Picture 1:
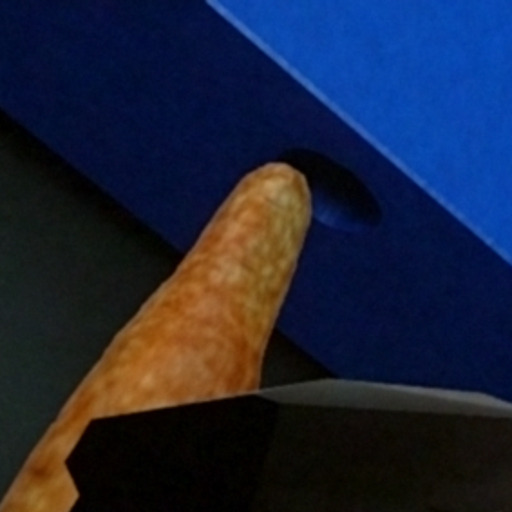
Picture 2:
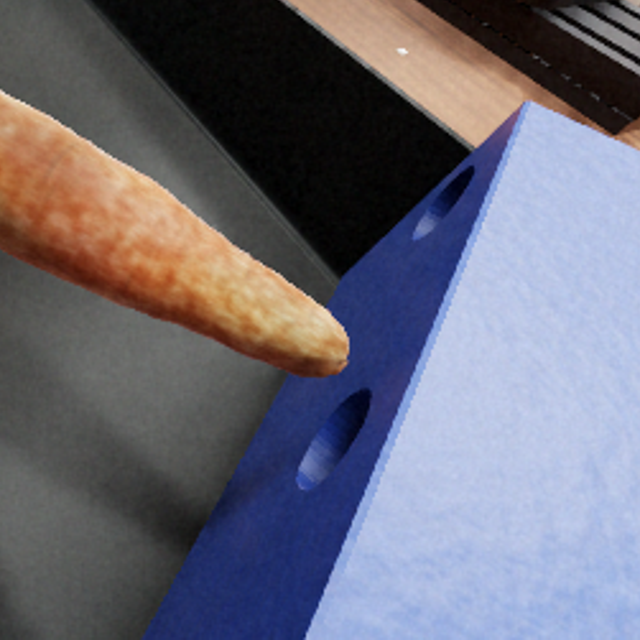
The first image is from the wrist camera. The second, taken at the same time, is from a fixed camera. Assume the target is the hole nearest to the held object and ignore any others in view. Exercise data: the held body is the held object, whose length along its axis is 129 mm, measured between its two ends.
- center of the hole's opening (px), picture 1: (326, 191)
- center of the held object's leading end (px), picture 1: (292, 166)
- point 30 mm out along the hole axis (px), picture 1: (185, 413)
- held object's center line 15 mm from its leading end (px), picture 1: (228, 291)
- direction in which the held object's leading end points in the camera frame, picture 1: [0.46, -0.89, 0.09]
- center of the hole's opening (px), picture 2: (332, 438)
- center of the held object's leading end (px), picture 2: (348, 363)
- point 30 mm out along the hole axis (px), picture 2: (114, 273)
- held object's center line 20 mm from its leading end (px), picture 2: (182, 274)
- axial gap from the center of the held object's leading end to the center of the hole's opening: 3.2 mm
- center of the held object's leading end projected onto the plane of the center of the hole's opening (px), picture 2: (376, 382)
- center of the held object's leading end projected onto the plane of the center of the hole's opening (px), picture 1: (307, 143)

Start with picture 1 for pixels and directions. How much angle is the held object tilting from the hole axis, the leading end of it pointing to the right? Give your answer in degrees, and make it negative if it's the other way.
-5

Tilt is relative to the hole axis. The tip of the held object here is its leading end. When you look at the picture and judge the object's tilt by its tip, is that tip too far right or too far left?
The tip is too far left.

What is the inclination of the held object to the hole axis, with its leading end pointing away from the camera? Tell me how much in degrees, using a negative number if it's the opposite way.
-6
